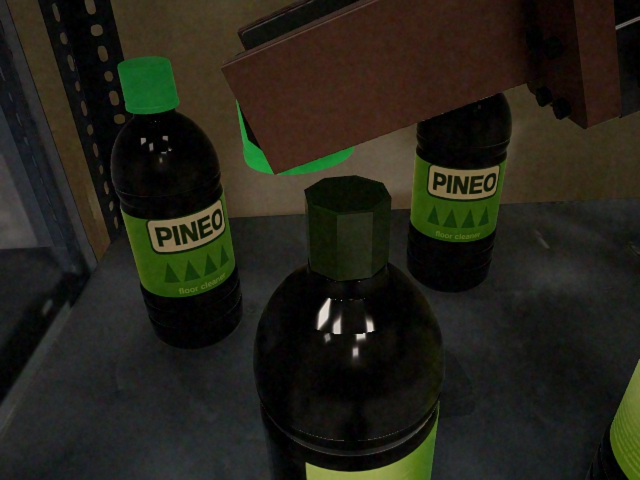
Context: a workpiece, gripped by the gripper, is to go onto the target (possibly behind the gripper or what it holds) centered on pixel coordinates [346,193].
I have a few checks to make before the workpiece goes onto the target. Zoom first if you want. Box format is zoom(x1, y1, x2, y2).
zoom(140, 0, 420, 280)
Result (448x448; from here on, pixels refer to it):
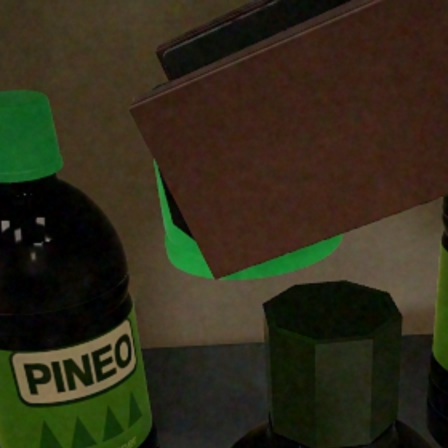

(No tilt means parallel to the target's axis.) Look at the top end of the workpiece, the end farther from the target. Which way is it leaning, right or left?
Left

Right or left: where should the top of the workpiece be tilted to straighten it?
right

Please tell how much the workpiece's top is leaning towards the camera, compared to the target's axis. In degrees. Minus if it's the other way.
0.6

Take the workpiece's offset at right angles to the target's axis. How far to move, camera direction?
4.4 mm toward the camera.

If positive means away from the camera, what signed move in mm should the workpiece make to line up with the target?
-4.4 mm

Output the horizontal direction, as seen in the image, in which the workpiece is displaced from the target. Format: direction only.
left
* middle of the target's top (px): x=330, y=309
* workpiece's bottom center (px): x=255, y=241
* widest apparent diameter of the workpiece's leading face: 176 px
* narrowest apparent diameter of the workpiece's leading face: 69 px
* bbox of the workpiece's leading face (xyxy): [167, 209, 342, 280]
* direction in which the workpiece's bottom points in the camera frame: [0.10, 0.84, 0.54]
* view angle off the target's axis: 63.0 degrees
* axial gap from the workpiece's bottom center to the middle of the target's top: 11.4 mm
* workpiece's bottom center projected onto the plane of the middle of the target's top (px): x=258, y=301
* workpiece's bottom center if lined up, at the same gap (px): x=329, y=248
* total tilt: 3.4 degrees
